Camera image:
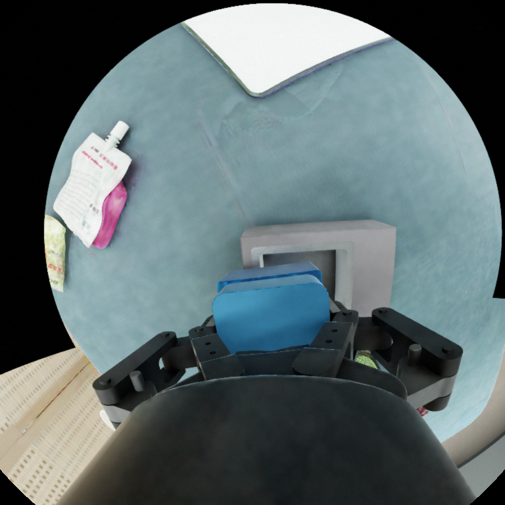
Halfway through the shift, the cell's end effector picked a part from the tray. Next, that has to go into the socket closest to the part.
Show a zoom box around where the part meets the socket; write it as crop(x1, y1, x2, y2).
crop(160, 150, 430, 420)
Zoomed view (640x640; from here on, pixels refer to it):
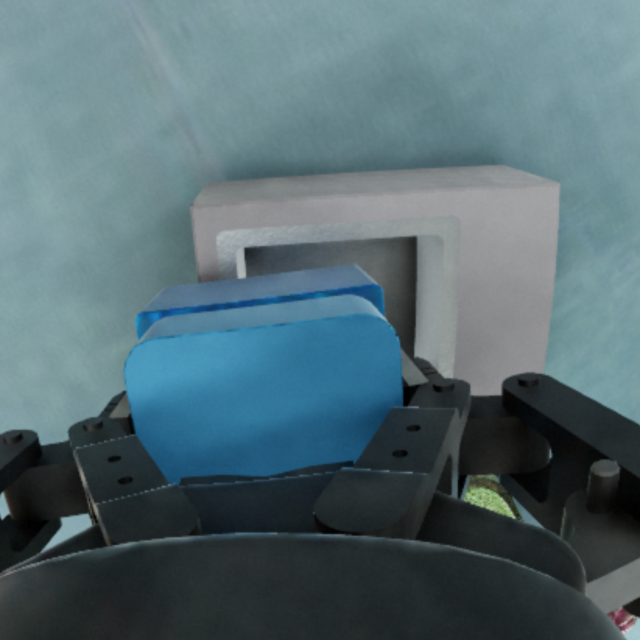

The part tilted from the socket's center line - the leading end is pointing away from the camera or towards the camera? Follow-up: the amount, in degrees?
away, 8°

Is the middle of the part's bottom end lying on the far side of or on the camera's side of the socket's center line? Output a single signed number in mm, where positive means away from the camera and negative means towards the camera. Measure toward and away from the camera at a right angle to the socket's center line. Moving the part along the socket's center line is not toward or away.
4

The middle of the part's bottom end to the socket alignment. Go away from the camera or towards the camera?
towards

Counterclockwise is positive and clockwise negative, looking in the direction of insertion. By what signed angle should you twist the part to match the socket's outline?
-3°

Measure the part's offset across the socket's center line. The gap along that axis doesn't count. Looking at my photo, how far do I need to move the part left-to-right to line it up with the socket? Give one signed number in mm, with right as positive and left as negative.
+25 mm

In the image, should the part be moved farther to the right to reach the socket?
Yes

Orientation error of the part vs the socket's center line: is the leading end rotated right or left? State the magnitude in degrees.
left, 2°

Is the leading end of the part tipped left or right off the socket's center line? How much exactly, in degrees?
left, 2°
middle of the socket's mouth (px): (344, 338)
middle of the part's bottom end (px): (271, 369)
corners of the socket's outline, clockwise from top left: (235, 247), (443, 233), (434, 414), (250, 427)
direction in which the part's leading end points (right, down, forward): [0.09, -0.10, 0.99]
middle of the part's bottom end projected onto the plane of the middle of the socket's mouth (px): (271, 358)
